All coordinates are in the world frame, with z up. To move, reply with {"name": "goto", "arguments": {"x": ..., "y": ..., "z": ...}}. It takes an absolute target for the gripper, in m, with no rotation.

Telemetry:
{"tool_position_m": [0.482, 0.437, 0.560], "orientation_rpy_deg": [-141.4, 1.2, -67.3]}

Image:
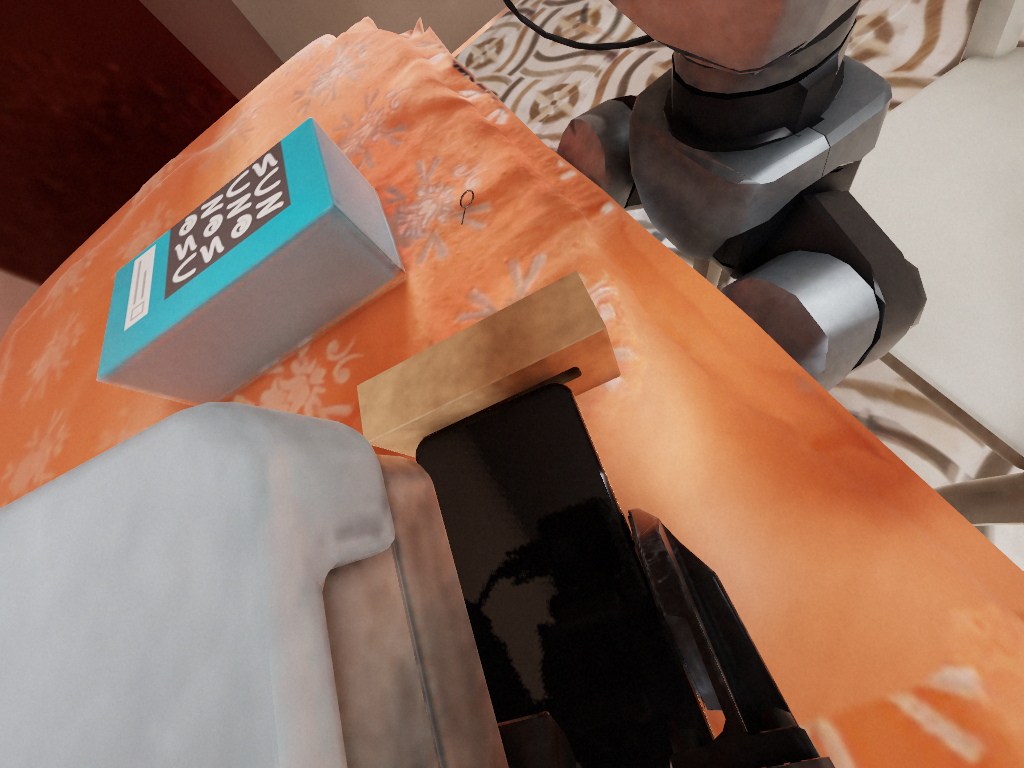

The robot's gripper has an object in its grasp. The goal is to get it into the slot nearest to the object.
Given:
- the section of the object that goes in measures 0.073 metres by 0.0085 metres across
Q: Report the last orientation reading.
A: [-141.4, 1.2, -67.3]
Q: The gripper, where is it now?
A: [0.482, 0.437, 0.560]
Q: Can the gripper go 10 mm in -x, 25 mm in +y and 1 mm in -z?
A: {"name": "goto", "arguments": {"x": 0.472, "y": 0.462, "z": 0.559}}
